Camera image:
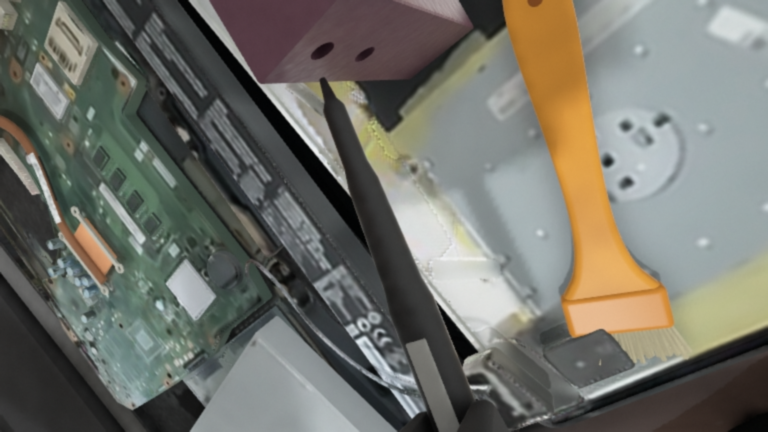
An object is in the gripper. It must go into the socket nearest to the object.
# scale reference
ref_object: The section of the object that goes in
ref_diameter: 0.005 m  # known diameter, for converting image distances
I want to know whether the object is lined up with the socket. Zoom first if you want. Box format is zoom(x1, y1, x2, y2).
zoom(200, 20, 430, 250)
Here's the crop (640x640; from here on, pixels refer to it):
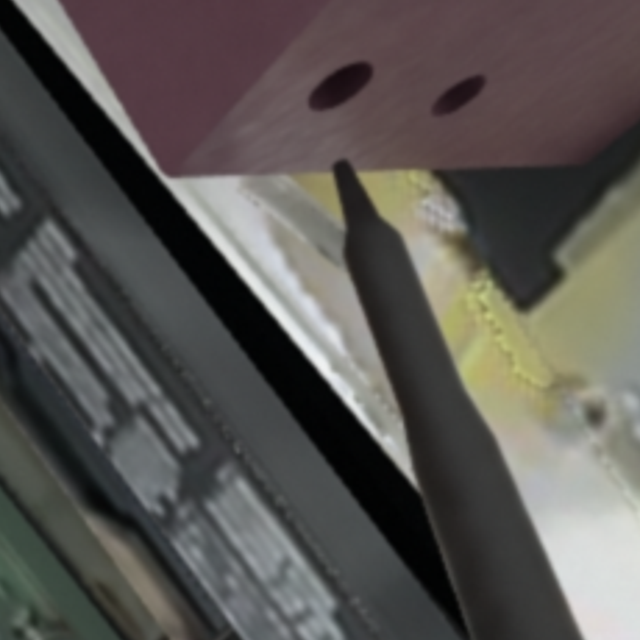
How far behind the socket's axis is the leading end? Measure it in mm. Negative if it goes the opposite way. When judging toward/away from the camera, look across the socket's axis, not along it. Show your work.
Leading end at x=340, y=164, socket at x=340, y=86
Gap along the axis ≈ 4.9 mm
Pushed straight in, it lands at x=307, y=108
Its miss has a component of 0.3 px away from the viewer
Scale that way ≈ 5.47 px/mm
Offset = 0.3 / 5.47 = 0.1 mm
Final answer: 0.1
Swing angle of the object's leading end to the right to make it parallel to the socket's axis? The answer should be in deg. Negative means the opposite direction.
-9
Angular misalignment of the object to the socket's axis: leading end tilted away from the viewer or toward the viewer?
Away
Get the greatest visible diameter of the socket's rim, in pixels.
75
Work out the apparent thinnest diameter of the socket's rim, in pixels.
31
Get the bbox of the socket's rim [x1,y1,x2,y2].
[307, 62, 373, 110]
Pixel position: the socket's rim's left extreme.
x=308, y=107
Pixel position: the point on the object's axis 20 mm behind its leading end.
x=434, y=403
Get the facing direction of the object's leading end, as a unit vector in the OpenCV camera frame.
[-0.37, -0.92, 0.12]
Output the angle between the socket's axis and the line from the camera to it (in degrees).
68
